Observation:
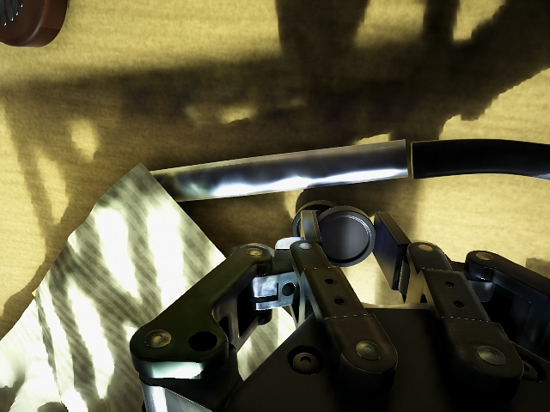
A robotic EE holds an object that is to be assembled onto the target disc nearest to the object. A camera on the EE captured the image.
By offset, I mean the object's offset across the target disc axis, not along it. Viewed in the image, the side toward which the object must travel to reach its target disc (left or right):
Left

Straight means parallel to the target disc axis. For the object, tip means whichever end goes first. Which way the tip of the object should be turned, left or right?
It should be turned to the right.

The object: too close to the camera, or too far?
Too close

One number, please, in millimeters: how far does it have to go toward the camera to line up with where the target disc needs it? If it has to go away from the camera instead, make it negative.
-5 mm
